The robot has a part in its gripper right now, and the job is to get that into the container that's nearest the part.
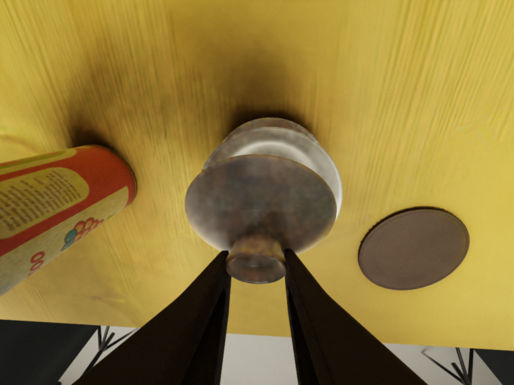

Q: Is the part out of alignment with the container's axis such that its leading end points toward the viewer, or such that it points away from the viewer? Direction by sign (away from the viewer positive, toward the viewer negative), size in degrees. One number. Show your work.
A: Leading end at x=259, y=217
20 mm back along its center line: x=257, y=251
If it were straight, that would be at x=256, y=241
The difference has a component of 11.3 px away from the viewer
At about 1.89 px/mm, that's 11.3 / 1.89 = 6.0 mm
Its tail end leans asin(6.0 / 20) = 17° that way, so its leading end points toward the viewer
Answer: -17

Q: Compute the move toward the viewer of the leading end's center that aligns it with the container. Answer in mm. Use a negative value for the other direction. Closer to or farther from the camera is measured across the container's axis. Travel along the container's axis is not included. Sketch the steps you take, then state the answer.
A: Leading end at x=259, y=217, container at x=268, y=201
Gap along the axis ≈ 22.3 mm
Pushed straight in, it lands at x=261, y=198
Its miss has a component of 2.4 px toward the viewer
Scale that way ≈ 1.47 px/mm
Offset = 2.4 / 1.47 = 1.6 mm
Answer: -1.6
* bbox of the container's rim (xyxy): [204, 132, 338, 254]
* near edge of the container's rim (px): x=274, y=131
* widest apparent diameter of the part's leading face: 151 px
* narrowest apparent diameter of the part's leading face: 104 px
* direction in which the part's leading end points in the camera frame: [0.06, -0.66, 0.75]
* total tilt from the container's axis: 17°
